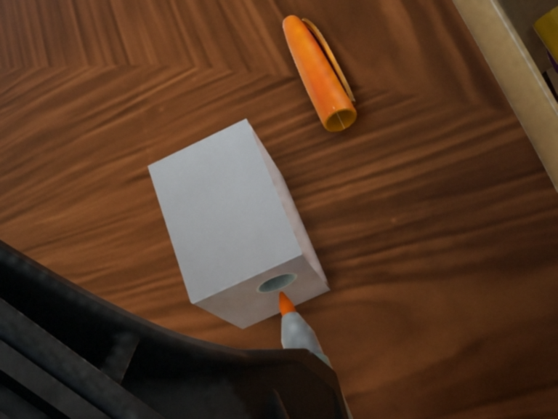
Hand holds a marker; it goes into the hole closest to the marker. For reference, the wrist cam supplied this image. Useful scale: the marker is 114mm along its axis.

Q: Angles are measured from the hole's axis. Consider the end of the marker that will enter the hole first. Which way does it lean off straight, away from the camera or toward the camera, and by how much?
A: Away from the camera, 14°

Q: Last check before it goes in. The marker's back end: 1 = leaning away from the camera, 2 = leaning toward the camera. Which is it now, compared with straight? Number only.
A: 2

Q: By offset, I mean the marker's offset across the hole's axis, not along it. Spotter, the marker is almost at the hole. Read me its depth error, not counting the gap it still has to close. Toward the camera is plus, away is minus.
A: -1.5 mm

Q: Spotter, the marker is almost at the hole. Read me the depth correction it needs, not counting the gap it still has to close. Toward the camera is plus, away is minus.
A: +1.5 mm

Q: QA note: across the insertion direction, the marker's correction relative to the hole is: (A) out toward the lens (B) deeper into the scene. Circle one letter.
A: A
